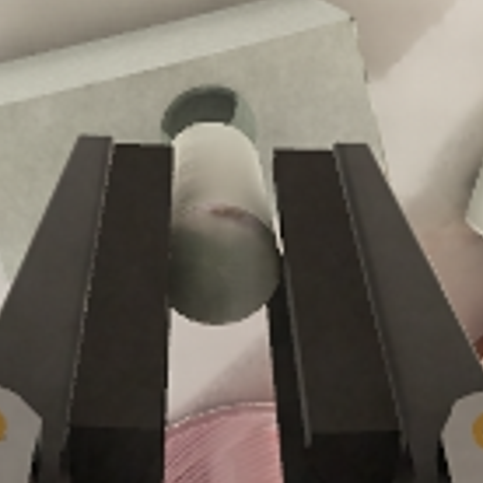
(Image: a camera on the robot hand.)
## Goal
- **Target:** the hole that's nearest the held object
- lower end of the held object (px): [211, 166]
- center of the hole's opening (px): [209, 132]
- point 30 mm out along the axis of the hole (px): [230, 174]
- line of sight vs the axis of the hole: 14 degrees
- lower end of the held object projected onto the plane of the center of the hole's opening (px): [197, 133]

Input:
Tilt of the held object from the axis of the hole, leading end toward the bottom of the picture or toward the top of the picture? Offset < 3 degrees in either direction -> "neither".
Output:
neither

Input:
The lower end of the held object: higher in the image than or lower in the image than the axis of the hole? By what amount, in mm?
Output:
lower, 0.2 mm

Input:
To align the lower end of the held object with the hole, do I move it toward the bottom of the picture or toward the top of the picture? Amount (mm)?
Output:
up, 0.2 mm

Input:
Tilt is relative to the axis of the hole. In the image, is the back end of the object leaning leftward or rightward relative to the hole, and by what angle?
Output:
Leftward, 4°

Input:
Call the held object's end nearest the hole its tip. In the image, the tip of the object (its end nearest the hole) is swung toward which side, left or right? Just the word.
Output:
right
